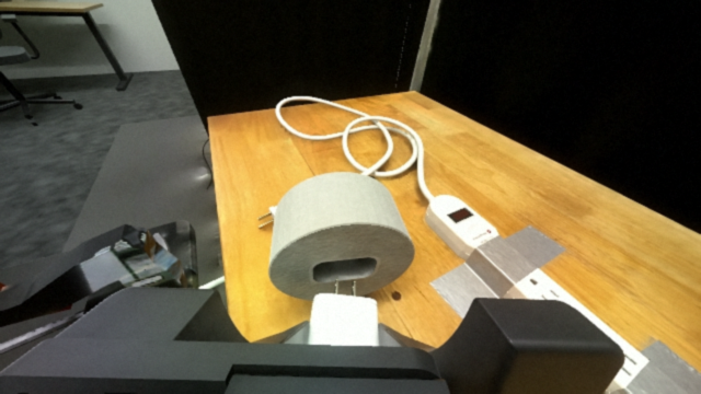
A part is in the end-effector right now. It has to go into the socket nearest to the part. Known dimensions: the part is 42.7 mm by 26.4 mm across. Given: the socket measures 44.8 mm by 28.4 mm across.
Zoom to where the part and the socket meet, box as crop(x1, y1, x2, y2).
crop(270, 220, 430, 380)
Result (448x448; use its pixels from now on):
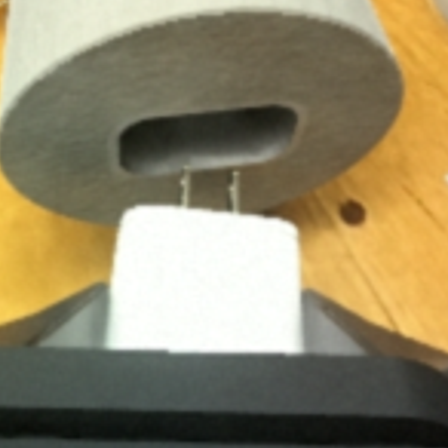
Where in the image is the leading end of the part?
(209, 169)
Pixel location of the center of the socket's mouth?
(208, 141)
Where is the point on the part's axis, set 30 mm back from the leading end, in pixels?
(204, 295)
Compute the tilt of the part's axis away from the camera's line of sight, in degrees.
65°
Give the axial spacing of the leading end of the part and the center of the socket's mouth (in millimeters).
1.3 mm
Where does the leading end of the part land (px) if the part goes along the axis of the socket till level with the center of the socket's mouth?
(208, 164)
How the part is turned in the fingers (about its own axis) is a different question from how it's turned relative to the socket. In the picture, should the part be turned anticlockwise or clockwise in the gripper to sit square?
anticlockwise
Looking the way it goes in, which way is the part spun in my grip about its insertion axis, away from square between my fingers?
Clockwise
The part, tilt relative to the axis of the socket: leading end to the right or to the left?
right
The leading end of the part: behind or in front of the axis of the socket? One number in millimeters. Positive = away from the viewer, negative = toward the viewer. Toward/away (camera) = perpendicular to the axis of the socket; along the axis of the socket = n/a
12.1
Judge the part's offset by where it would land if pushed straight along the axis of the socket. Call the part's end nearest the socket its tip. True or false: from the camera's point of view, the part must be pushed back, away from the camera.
False
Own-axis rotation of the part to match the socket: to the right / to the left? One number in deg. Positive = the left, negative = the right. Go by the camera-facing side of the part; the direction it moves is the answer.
8
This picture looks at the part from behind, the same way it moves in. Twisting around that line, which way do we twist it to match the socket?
Counterclockwise.
